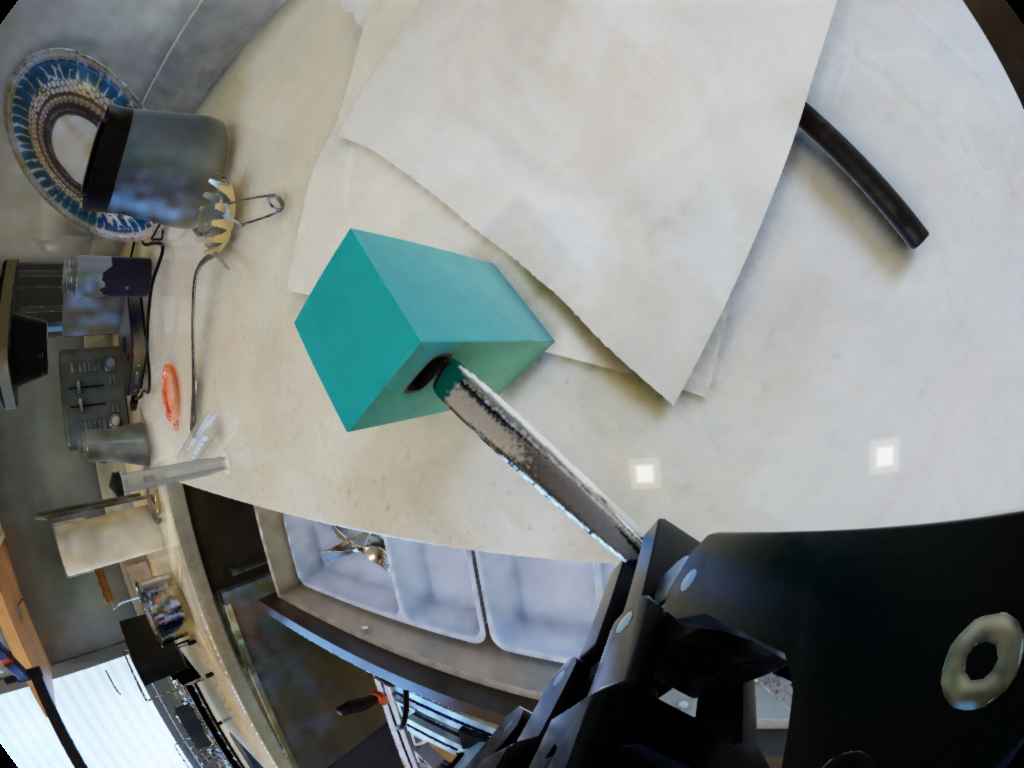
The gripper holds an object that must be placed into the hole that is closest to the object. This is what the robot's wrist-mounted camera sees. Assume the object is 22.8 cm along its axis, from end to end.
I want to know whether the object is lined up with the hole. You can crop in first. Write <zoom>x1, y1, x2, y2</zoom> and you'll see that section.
<zoom>370, 300, 580, 510</zoom>
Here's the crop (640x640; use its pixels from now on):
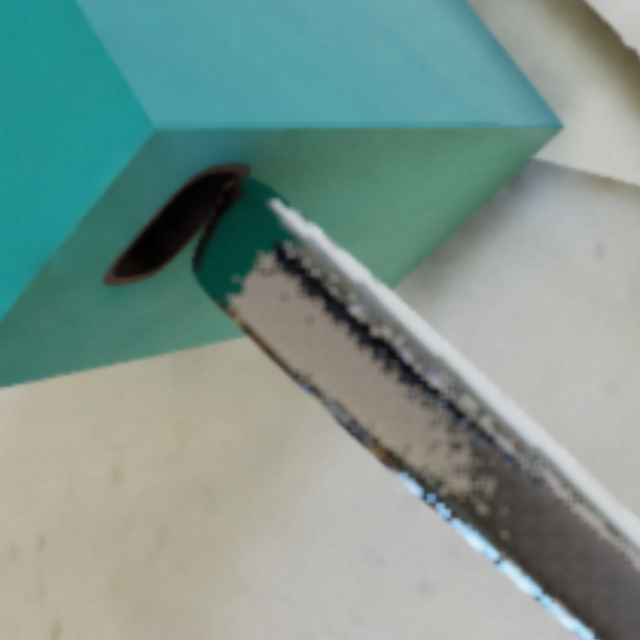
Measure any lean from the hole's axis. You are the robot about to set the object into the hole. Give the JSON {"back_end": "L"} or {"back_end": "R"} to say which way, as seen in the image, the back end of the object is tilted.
{"back_end": "R"}
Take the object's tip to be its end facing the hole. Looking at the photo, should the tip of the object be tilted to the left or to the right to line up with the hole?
To the right.
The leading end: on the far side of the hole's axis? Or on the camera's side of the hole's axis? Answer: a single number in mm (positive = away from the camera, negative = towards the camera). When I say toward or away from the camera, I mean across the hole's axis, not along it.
-0.3
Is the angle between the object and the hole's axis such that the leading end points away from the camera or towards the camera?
Away
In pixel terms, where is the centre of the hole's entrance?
x=175, y=226
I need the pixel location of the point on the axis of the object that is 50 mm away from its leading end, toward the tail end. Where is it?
x=527, y=507
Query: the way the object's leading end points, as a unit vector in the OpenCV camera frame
[-0.67, -0.56, 0.48]
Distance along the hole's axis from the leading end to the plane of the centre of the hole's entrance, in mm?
2.0 mm
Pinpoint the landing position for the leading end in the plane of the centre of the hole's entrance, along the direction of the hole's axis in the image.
x=206, y=205
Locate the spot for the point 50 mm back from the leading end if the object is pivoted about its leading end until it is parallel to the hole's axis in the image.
x=464, y=591
